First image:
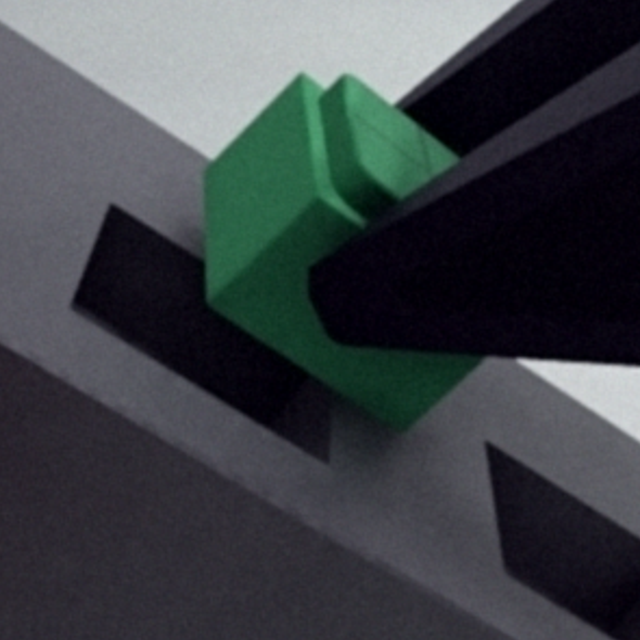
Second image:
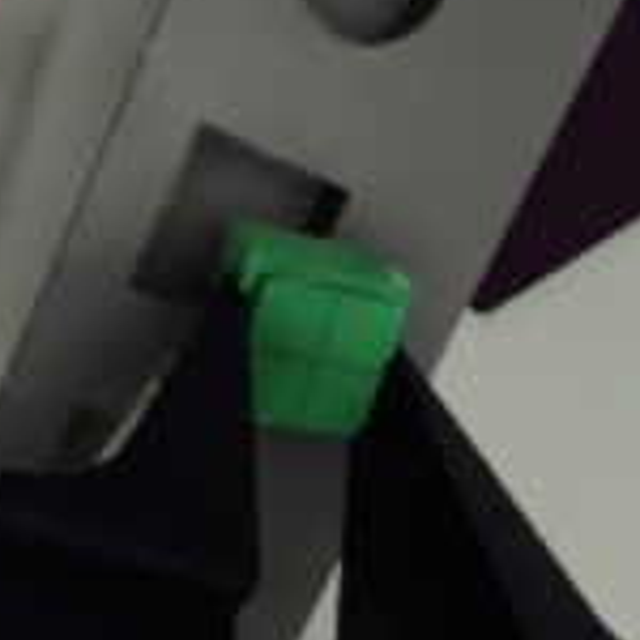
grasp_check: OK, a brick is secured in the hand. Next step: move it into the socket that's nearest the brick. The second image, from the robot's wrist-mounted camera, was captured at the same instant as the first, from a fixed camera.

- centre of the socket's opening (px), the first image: (214, 327)
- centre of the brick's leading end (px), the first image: (301, 299)
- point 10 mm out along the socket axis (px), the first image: (261, 263)
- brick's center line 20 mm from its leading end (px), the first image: (408, 195)
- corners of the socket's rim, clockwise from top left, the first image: (110, 201), (332, 342), (329, 467), (68, 308)
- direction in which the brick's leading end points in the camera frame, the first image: [-0.70, 0.64, 0.30]
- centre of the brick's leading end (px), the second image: (287, 310)
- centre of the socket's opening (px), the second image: (242, 237)
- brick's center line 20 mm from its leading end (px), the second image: (310, 352)
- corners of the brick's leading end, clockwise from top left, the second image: (232, 217), (384, 253), (337, 393), (190, 367)
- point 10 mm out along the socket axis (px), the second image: (257, 250)
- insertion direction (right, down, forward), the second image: [-0.38, -0.32, 0.87]
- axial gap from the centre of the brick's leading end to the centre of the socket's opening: 3.9 mm
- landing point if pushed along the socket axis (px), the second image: (281, 304)
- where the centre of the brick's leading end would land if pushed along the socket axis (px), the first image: (283, 322)
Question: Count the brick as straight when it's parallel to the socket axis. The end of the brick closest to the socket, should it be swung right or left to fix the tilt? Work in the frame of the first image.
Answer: It should be swung right.
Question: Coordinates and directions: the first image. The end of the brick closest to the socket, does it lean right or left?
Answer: It leans left.
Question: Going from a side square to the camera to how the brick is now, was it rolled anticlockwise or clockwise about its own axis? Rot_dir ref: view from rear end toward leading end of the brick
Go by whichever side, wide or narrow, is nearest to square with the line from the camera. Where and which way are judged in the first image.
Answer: anticlockwise
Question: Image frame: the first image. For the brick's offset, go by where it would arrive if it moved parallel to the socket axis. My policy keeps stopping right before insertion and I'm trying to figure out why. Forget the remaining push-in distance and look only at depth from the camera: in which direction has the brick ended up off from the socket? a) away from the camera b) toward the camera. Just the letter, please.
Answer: a
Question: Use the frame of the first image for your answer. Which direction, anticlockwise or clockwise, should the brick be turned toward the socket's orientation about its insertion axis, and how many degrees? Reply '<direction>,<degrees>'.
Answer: clockwise,11
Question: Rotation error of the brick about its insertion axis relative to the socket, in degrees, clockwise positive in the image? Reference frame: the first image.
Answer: -11
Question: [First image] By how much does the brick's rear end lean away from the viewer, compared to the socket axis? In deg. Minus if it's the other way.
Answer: -3
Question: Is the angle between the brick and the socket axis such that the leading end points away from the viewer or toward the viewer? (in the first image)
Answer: away
